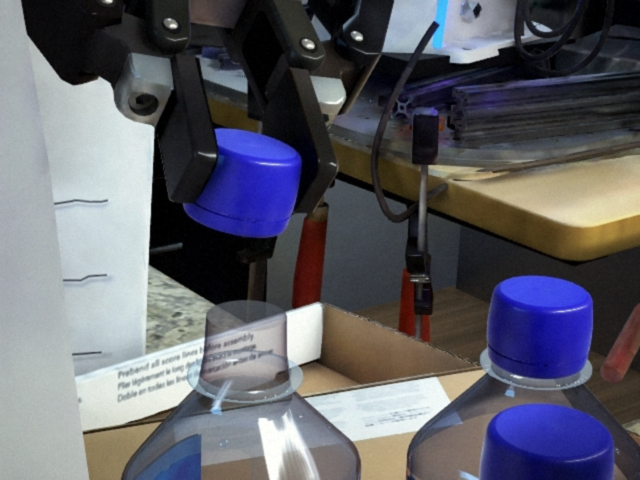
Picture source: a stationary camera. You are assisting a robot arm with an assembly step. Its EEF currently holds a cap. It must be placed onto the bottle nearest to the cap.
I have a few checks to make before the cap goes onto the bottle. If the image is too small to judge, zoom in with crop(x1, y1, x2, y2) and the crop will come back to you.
crop(90, 160, 380, 450)
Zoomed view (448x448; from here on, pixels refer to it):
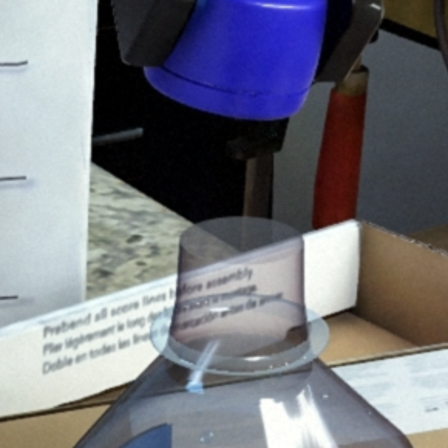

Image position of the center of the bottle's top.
[241, 239]

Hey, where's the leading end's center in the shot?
[222, 90]

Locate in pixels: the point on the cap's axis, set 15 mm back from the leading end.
[241, 11]

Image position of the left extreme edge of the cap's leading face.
[142, 73]

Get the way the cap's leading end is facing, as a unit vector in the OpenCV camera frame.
[-0.23, 0.92, 0.31]

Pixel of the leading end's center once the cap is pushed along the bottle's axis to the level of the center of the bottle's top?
[220, 234]

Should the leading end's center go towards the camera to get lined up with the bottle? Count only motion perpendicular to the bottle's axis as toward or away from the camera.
Yes

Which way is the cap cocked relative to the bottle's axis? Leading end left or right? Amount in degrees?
Left, 11.3°

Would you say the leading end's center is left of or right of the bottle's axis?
Left

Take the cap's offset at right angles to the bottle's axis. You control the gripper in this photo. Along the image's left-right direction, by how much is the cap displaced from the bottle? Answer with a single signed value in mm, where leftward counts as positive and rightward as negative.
+4.0 mm

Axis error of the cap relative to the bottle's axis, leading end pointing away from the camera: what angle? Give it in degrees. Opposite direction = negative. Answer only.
-0.1
